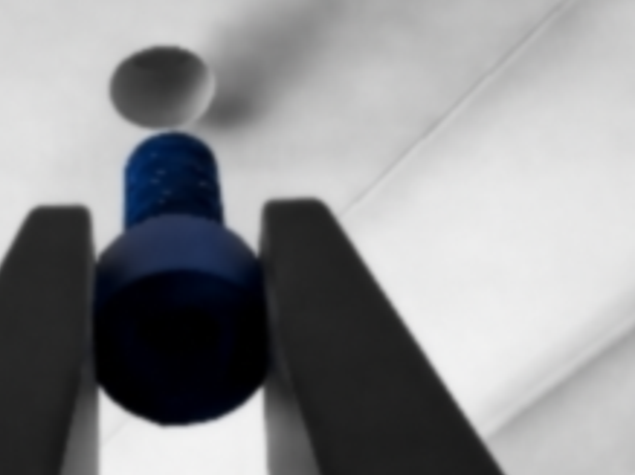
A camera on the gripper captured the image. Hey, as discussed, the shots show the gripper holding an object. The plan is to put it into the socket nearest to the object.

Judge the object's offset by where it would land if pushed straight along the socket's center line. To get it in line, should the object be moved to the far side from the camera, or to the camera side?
To the camera side, 4.9 mm.
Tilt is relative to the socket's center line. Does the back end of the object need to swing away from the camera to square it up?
Yes
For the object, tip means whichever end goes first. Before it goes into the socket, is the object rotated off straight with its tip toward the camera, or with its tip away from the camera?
It's rotated with its tip away from the camera.
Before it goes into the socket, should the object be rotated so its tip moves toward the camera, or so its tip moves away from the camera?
It should be rotated so its tip moves toward the camera.
